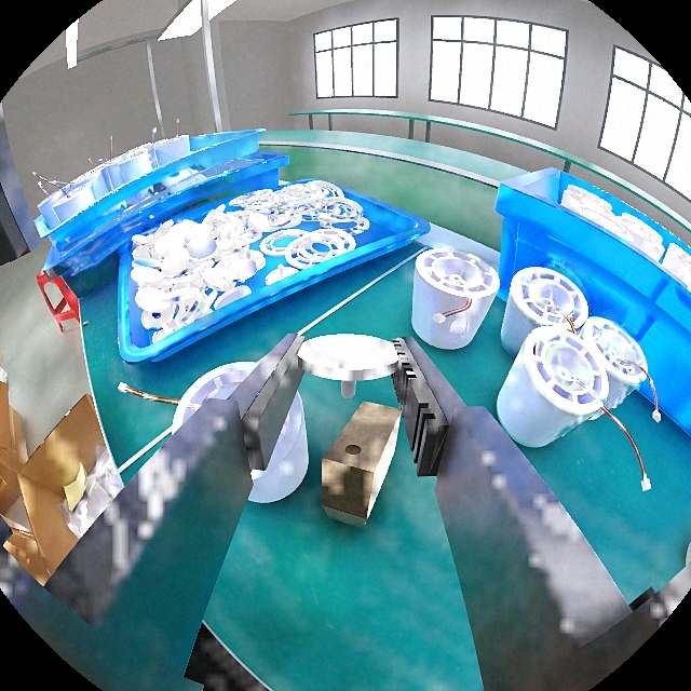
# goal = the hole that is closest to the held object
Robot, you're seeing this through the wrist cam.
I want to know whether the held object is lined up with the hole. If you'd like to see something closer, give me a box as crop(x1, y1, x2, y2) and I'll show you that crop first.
crop(230, 320, 420, 510)
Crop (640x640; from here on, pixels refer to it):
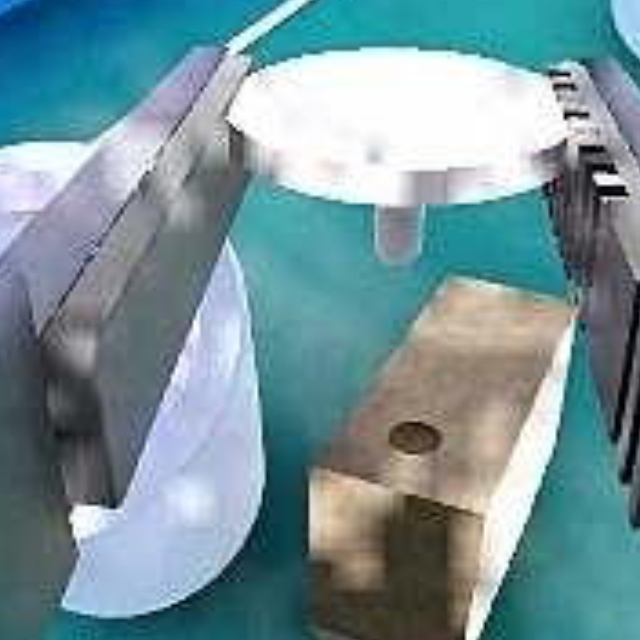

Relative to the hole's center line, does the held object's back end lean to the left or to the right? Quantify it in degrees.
Left, 2 degrees

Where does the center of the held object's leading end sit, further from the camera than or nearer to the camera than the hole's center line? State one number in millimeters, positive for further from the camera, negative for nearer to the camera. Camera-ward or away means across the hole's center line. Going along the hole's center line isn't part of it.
0

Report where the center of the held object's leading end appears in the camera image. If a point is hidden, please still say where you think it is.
[397, 258]

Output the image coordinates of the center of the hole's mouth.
[414, 437]

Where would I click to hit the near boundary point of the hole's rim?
[413, 454]

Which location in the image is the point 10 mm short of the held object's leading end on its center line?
[400, 162]

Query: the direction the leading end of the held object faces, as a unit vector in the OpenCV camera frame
[-0.02, 0.95, 0.30]

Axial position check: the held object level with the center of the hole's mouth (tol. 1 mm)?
No

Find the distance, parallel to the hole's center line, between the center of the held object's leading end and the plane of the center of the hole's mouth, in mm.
22 mm

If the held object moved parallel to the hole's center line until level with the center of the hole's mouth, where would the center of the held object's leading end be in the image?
[385, 437]
